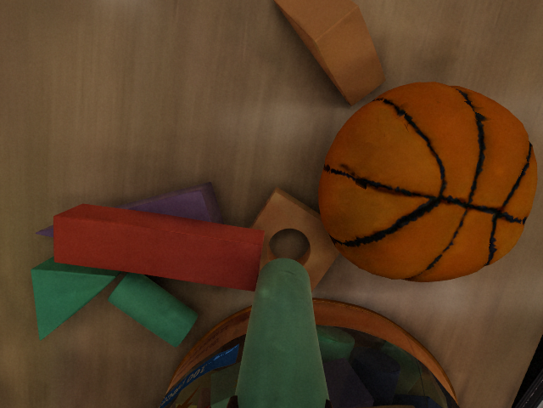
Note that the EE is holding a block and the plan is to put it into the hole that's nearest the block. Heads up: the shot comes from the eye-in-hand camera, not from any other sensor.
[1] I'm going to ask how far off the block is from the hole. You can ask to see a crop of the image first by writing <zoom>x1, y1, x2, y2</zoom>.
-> <zoom>80, 88, 400, 408</zoom>
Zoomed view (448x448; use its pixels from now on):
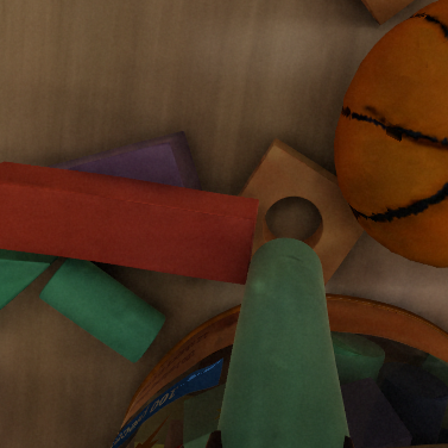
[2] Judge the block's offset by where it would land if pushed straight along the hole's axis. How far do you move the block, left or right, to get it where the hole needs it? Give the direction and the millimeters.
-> 2.6 mm right
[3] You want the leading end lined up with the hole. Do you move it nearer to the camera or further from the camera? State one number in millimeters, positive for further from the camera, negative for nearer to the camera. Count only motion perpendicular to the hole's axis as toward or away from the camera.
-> -2.3
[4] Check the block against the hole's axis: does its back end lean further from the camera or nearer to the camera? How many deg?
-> nearer, 1.1 degrees
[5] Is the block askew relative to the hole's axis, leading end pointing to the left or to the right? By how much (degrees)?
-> left, 1.0 degrees
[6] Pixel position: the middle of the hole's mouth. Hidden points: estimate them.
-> [292, 226]
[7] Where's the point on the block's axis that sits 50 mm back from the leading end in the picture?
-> [284, 325]
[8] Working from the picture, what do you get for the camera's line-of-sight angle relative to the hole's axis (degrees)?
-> 21.5 degrees
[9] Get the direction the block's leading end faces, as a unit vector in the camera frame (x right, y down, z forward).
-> [0.04, -0.22, 0.97]
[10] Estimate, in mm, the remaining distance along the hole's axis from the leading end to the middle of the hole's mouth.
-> 56.1 mm
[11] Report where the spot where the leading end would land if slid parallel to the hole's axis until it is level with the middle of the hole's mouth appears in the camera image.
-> [287, 229]
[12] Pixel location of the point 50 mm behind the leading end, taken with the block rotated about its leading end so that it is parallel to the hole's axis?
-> [282, 327]
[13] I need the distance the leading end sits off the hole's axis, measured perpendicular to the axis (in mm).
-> 3.5 mm
